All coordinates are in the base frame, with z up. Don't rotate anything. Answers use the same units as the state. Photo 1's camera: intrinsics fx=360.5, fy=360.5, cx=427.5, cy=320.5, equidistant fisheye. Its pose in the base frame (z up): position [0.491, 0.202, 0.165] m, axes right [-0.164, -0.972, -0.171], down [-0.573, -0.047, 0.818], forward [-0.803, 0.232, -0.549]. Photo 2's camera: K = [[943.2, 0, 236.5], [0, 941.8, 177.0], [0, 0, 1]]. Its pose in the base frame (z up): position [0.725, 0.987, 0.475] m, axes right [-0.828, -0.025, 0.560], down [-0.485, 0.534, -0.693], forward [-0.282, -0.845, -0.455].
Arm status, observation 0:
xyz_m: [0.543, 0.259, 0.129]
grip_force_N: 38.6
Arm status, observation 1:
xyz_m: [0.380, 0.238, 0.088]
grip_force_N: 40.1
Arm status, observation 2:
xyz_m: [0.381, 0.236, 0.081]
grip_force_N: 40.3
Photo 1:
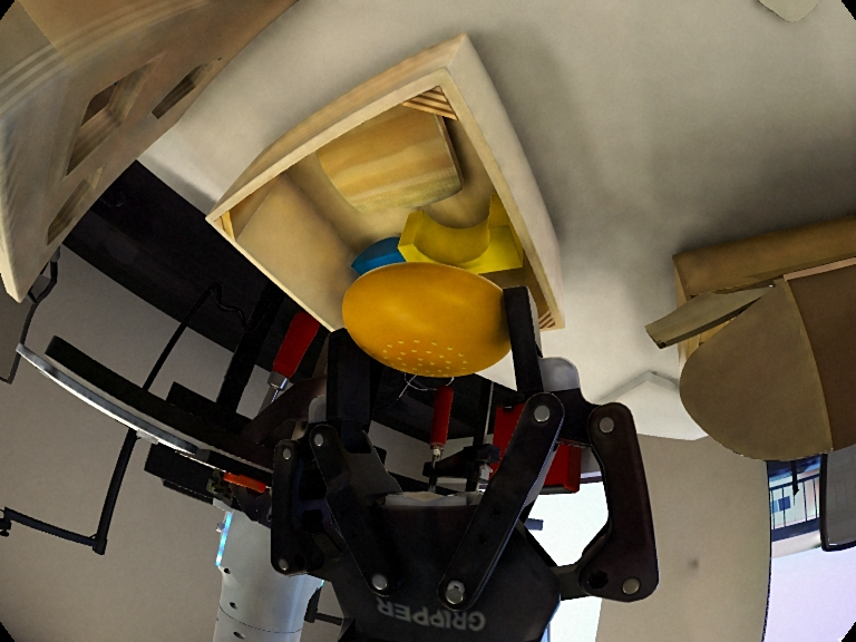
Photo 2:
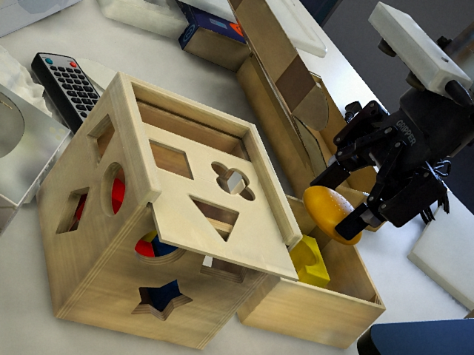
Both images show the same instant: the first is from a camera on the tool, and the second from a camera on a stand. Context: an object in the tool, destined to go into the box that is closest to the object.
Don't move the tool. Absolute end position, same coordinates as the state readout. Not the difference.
[0.381, 0.236, 0.081]
